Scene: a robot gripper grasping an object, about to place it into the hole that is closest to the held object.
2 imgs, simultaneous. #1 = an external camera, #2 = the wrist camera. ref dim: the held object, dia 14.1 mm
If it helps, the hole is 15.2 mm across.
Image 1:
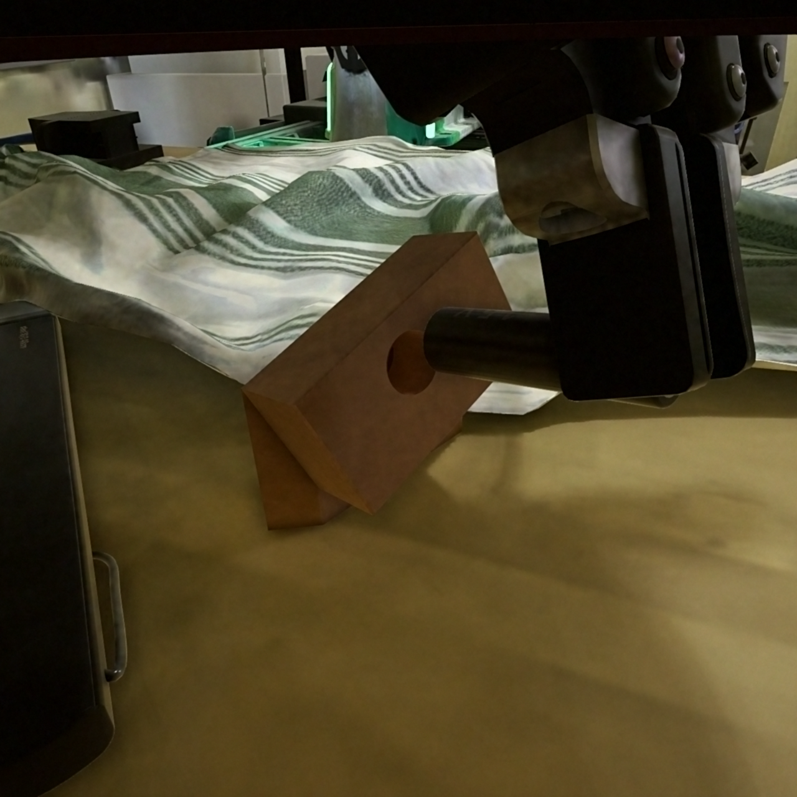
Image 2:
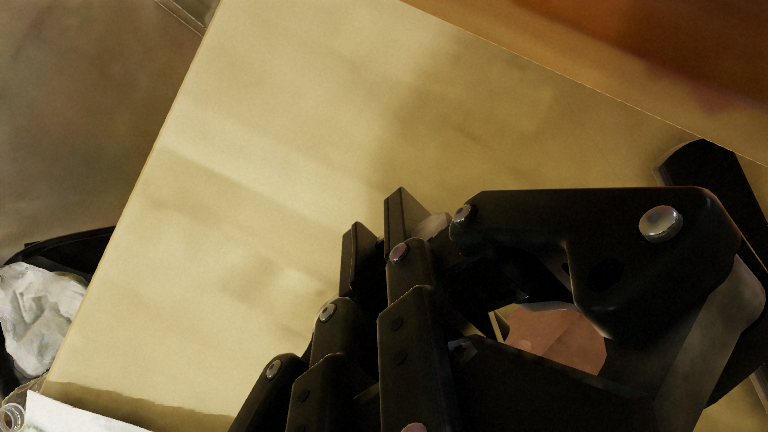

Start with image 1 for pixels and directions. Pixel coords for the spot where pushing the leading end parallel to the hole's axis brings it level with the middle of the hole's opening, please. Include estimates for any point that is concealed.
(410, 336)
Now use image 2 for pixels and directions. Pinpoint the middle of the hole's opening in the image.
(511, 356)
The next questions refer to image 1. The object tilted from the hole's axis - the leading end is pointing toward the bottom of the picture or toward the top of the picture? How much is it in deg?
Down, 1°
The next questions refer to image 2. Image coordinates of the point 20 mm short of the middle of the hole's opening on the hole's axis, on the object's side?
(476, 311)
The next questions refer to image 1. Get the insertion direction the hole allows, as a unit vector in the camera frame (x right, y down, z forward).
[-0.62, -0.16, 0.77]
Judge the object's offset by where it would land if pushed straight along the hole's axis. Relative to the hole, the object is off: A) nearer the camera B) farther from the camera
A
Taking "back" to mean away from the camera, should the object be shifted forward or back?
back
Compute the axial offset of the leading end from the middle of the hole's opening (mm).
10.0 mm
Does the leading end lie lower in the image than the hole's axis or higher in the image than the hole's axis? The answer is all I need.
Higher
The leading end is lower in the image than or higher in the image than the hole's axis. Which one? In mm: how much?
Higher, 6.0 mm
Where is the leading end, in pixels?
(439, 339)
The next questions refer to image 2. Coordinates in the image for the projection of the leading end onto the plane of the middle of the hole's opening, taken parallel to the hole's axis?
(514, 366)
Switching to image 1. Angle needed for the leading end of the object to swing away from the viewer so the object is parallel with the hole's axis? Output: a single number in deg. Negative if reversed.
6
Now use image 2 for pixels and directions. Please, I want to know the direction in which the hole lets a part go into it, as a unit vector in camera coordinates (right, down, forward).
[0.61, 0.77, 0.17]
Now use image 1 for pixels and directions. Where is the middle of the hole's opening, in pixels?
(412, 362)
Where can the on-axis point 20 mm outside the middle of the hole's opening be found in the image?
(474, 373)
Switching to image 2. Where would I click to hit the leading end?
(496, 343)
